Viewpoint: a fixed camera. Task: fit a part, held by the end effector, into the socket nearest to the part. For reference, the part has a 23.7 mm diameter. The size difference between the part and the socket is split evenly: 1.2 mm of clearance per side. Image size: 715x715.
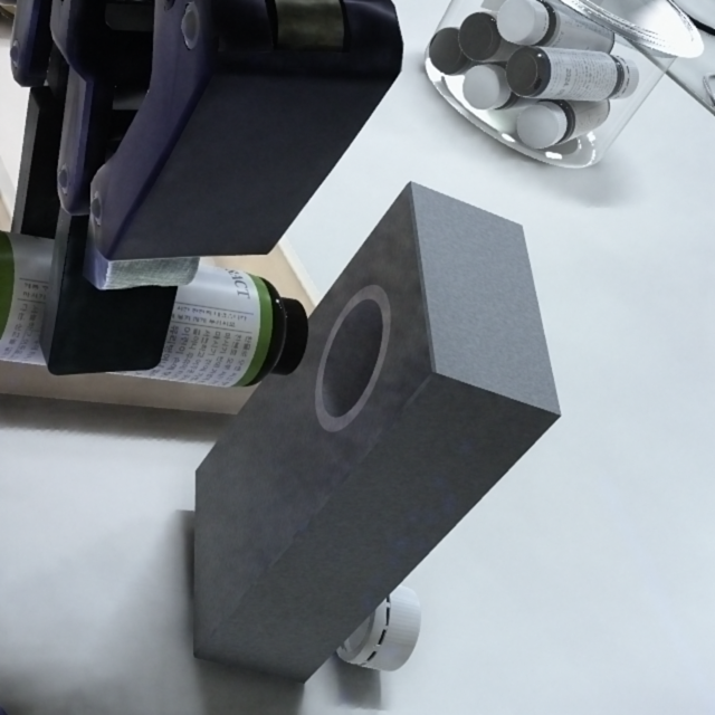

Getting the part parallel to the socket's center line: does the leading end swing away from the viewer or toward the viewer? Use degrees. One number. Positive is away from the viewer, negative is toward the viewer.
-9.9

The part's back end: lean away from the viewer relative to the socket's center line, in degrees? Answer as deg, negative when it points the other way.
-9.9

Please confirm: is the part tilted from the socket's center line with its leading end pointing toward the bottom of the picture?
no

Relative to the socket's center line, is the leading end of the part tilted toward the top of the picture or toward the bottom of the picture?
up

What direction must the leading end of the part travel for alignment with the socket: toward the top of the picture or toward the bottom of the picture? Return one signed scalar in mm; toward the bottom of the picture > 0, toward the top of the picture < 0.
0

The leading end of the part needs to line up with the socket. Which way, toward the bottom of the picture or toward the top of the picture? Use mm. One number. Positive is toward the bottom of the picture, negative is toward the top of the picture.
0

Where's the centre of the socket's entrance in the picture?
(351, 357)

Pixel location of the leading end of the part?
(288, 337)

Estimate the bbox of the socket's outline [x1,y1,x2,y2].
[322, 299, 382, 417]

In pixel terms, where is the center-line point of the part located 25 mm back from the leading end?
(179, 321)

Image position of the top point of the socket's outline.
(371, 299)

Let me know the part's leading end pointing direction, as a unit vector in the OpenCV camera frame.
[0.83, 0.12, 0.54]

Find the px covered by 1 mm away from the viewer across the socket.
1.9

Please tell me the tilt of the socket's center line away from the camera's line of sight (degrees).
66.9

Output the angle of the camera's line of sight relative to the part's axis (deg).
60.0

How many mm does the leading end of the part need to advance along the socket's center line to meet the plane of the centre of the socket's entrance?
15 mm

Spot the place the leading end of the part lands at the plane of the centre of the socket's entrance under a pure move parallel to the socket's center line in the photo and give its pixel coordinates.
(351, 358)
